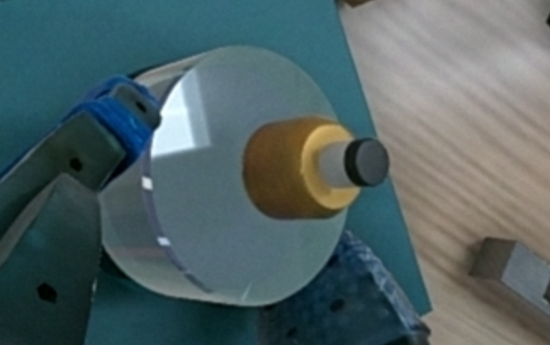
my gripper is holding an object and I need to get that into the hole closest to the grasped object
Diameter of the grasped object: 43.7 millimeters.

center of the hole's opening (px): x=178, y=178
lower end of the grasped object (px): x=188, y=179
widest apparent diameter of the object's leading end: 231 px
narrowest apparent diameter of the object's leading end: 193 px
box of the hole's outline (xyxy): [64, 64, 279, 295]
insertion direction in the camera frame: [-0.40, 0.06, 0.92]
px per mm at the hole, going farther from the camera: 4.8
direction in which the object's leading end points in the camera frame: [-0.58, 0.12, 0.80]
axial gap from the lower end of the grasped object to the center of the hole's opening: 5 mm
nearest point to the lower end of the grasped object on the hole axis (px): x=187, y=178
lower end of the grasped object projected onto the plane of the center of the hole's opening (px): x=178, y=178
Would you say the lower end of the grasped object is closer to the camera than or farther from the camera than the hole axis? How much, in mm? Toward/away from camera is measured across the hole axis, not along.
0 mm
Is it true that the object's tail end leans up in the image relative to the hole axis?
yes
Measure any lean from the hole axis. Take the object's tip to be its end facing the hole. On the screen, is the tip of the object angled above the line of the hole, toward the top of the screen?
No
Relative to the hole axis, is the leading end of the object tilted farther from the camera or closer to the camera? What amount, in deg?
closer, 12 deg
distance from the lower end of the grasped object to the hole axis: 0 mm
